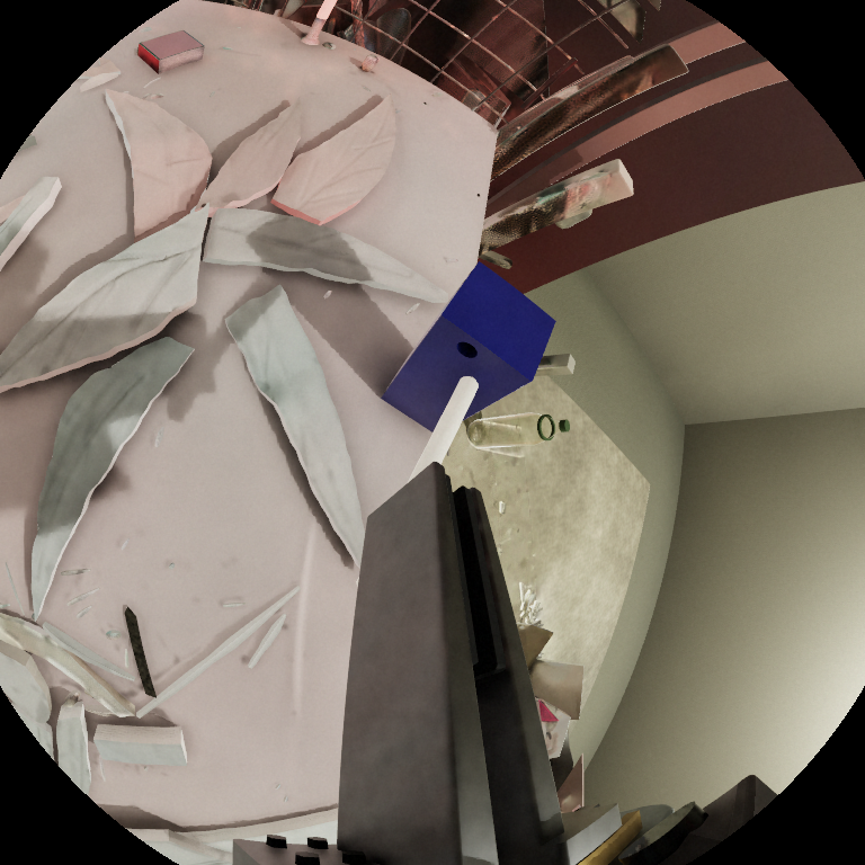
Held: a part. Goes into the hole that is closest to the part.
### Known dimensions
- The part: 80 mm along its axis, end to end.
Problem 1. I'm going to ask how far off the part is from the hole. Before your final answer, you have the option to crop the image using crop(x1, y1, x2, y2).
crop(380, 300, 540, 460)
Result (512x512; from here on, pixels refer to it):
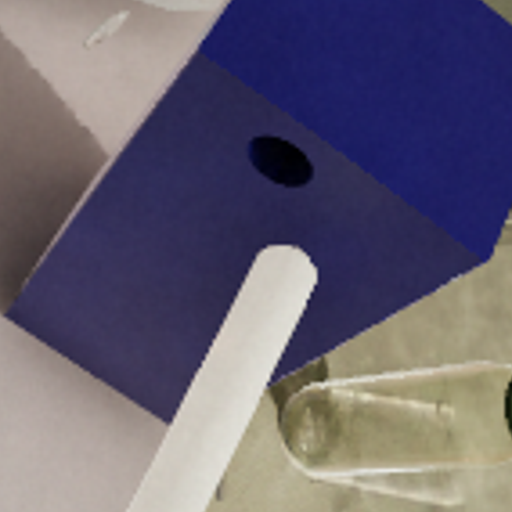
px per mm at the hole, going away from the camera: 5.5
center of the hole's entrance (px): (279, 161)
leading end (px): (293, 256)
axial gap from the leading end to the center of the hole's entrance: 4.3 mm
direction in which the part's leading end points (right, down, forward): [0.43, -0.84, 0.32]
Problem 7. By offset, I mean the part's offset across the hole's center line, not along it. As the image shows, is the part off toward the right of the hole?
Yes
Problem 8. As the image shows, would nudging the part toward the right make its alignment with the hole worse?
Yes
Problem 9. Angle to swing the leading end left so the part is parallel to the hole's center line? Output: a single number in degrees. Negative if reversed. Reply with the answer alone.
-2
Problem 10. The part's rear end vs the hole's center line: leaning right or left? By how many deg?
2° right
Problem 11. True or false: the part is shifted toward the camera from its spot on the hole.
False
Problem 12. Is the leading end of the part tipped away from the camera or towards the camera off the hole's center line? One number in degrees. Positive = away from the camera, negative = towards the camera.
-3
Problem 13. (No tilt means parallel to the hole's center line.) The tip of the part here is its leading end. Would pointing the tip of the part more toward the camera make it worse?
Yes
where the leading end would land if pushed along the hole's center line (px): (308, 228)
